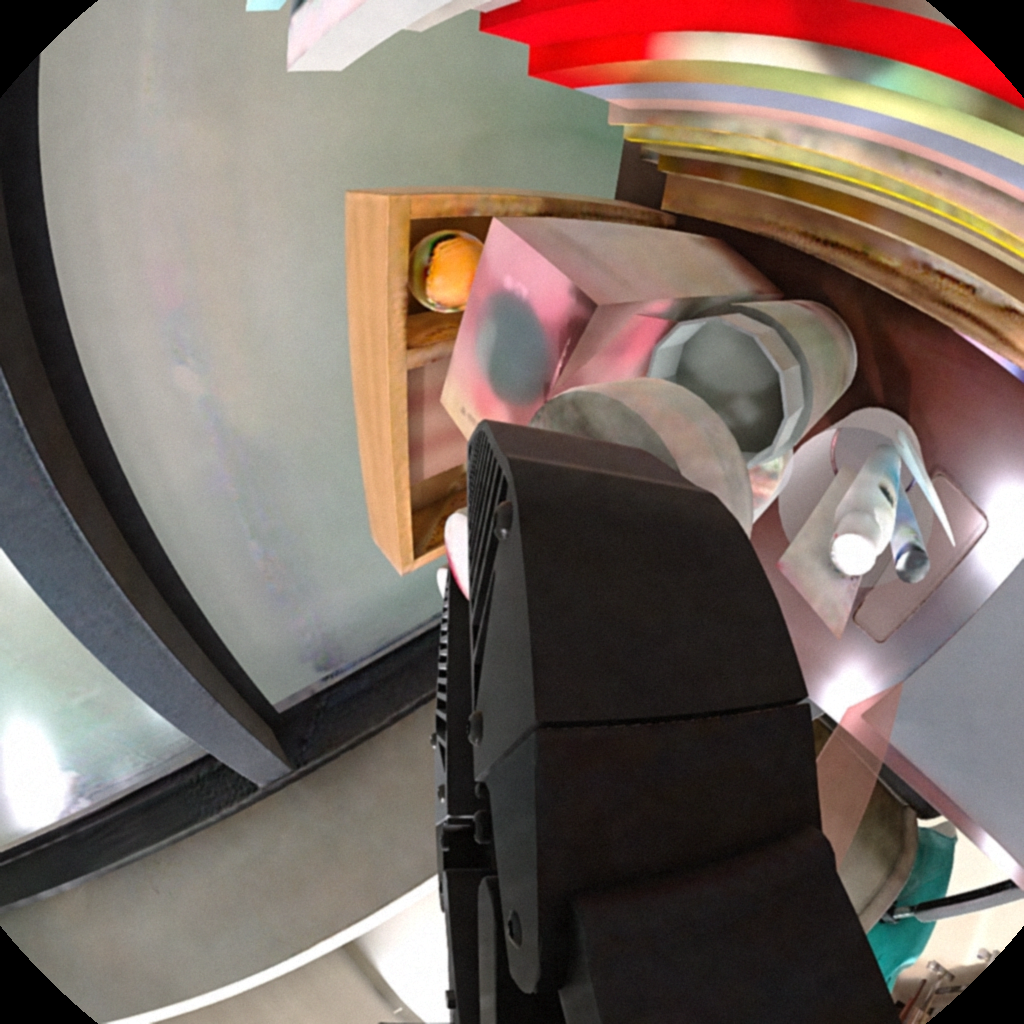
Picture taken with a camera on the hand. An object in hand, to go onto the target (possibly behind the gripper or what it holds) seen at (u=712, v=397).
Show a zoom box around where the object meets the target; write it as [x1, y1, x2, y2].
[370, 100, 910, 640]
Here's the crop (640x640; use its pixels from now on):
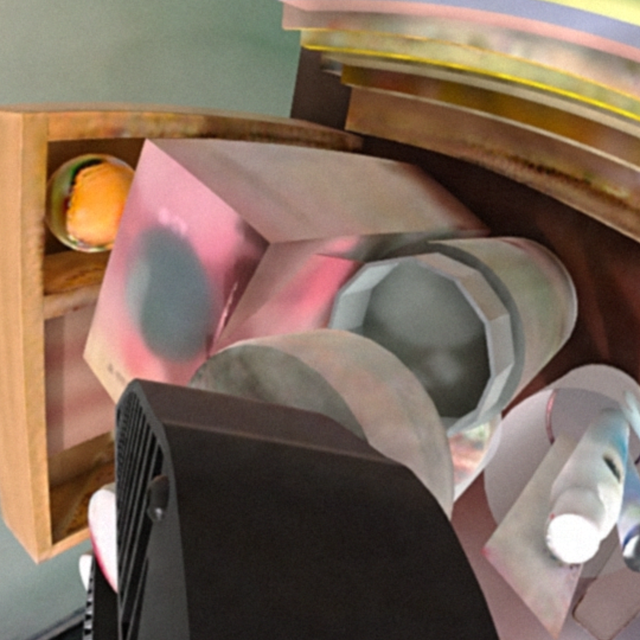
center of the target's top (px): x=405, y=353
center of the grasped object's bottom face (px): x=331, y=467
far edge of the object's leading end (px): x=252, y=505
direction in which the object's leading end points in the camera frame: [0.81, -0.26, 0.53]
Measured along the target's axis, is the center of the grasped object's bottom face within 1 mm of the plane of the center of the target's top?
no
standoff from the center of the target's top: 47.7 mm
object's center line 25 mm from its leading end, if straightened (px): x=258, y=514
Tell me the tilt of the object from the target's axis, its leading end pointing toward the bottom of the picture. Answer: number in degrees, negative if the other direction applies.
8
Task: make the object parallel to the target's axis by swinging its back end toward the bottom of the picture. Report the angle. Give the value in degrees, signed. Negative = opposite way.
8
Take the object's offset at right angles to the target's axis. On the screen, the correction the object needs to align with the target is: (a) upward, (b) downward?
(a) upward
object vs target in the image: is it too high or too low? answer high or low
low
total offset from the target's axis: 16.2 mm
